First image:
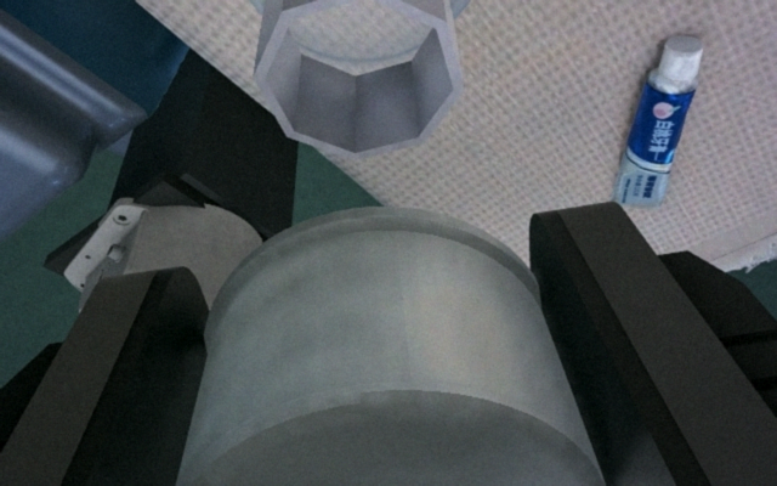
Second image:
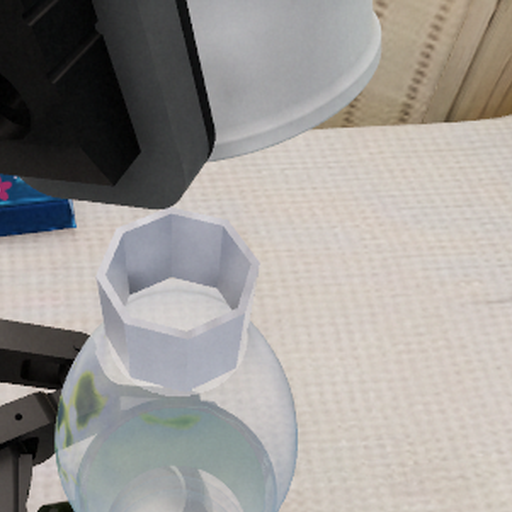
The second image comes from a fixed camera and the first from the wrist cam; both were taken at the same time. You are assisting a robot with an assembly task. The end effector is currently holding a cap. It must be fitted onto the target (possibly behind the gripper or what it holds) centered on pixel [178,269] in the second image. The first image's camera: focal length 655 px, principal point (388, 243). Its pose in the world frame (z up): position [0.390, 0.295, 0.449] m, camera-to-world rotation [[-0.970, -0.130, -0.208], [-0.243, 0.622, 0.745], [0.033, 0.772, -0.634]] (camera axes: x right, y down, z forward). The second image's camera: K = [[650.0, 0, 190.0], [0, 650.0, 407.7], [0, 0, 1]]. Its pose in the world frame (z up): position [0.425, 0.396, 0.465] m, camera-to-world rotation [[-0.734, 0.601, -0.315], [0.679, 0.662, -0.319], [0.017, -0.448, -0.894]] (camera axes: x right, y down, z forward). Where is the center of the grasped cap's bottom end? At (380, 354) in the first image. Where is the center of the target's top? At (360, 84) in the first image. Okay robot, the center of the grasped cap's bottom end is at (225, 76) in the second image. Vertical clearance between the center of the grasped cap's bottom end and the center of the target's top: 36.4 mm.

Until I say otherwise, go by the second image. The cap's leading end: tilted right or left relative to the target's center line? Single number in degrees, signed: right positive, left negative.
15
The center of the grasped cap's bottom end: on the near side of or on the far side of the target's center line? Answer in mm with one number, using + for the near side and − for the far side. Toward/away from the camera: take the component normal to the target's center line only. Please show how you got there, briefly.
The second image: leading end at (225, 76), target at (178, 269)
The first image: leading end at (380, 354), target at (360, 84)
Let g be the gap along the axis, d the offset away from the second image's camera, and s the offset to the right in the second image
s ≈ 5.4 mm
In the second image it looks 21.5 mm out along the axis: 0.62 g + 0.78 d - 0.03 s = 21.5
In the first image it looks 26.1 mm out along the axis: 0.6 g - 0.43 d + 0.67 s = 26.1
Solving: g = 36.6 mm, d = -1.3 mm
Final answer: 1.3
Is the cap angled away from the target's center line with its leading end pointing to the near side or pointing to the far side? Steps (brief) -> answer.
If it were straight, the cap would be seen about 54° from end-on
It's seen about 65° from end-on
Its rear end leans 65 - 54 = 11° to the far side, so its leading end points to the near side
Final answer: near side
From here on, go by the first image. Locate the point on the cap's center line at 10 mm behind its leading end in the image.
(385, 432)
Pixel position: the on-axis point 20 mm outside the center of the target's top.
(361, 198)
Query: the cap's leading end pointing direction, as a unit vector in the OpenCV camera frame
[-0.05, -0.54, 0.84]
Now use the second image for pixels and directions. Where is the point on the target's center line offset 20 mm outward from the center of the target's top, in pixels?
(178, 176)
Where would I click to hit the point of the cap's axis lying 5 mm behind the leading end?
(216, 31)
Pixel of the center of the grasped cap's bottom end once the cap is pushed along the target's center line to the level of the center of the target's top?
(211, 276)
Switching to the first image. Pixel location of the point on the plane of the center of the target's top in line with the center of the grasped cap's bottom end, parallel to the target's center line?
(373, 116)
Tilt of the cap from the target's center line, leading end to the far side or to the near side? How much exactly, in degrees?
18° to the far side
